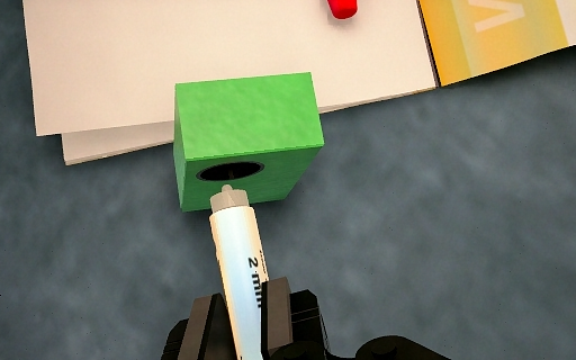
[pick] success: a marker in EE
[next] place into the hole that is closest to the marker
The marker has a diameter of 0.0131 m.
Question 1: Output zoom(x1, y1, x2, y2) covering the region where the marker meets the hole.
zoom(160, 140, 370, 350)
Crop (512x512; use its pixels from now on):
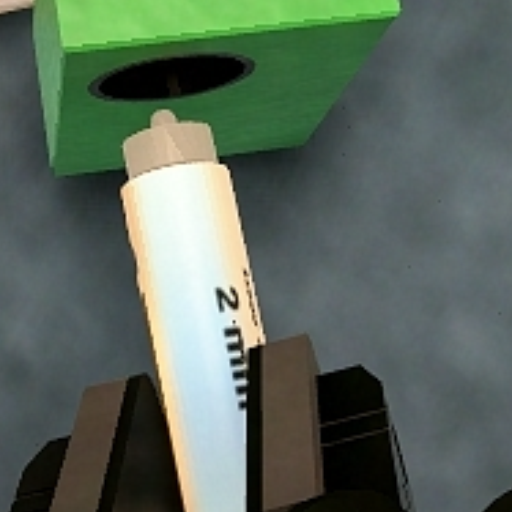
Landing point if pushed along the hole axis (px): (156, 81)

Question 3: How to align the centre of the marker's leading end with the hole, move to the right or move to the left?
Right

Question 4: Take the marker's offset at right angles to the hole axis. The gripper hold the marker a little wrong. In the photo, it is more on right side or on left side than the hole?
Left side
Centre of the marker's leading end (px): (161, 110)
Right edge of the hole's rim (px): (245, 67)
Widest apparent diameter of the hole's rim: 148 px
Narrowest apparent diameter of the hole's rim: 38 px
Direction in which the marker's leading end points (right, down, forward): [-0.21, -0.93, 0.29]

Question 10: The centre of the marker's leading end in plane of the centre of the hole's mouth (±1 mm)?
No
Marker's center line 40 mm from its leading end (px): (226, 435)

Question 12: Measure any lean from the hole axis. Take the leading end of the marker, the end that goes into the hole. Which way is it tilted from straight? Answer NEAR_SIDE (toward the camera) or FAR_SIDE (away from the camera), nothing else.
FAR_SIDE

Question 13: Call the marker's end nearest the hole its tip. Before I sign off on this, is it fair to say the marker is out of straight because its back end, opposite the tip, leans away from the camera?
No
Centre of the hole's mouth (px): (172, 78)

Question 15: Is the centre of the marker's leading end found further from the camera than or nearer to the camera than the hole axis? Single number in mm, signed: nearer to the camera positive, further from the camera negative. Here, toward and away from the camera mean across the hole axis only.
-0.3

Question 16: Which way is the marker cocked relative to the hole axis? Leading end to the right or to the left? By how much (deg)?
Left, 3 degrees

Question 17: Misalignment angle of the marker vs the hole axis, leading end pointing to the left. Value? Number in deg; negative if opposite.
3
